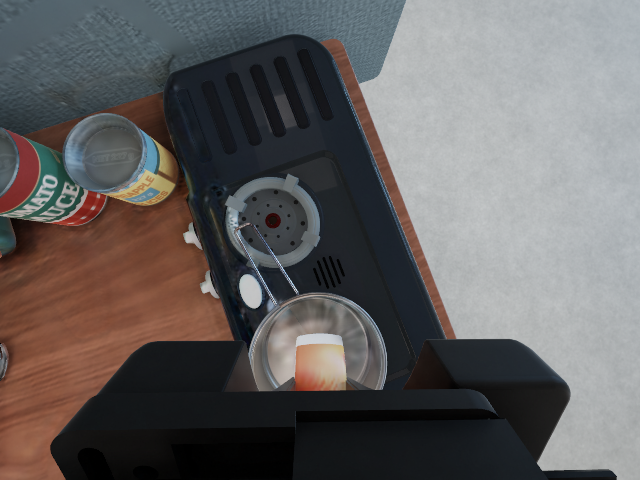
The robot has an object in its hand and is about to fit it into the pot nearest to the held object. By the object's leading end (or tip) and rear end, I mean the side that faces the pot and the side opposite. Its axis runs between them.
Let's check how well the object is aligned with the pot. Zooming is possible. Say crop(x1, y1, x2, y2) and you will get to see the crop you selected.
crop(200, 220, 460, 480)
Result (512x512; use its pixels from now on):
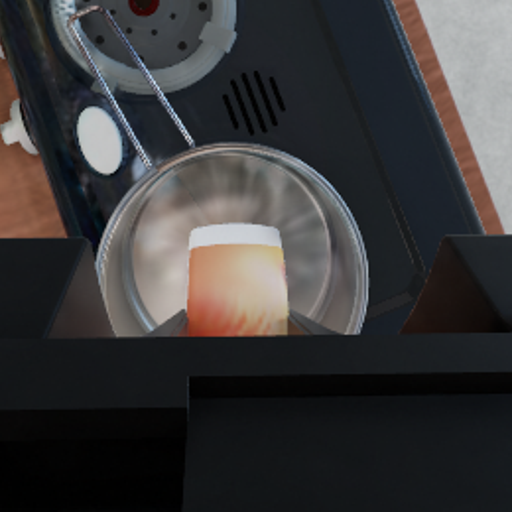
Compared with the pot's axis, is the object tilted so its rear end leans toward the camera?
no
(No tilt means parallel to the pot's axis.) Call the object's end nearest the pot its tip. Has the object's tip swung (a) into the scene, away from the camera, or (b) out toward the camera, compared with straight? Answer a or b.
b
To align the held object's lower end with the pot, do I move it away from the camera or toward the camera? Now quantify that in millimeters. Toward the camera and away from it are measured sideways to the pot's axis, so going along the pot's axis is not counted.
0.5 mm toward
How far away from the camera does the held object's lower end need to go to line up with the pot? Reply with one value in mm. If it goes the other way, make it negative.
-0.5
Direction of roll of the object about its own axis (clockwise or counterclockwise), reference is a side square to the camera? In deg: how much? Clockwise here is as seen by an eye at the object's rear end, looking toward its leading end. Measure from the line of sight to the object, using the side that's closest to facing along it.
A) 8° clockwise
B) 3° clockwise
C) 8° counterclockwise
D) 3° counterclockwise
B
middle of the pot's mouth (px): [233, 283]
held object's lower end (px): [234, 316]
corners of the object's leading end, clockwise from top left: [190, 222], [278, 221], [279, 411], [190, 413]
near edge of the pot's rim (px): [226, 151]
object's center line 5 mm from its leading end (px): [235, 325]
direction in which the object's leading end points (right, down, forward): [-0.03, 0.03, 1.00]
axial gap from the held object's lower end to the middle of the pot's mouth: 24.4 mm
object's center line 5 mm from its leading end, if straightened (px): [234, 324]
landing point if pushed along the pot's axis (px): [233, 284]
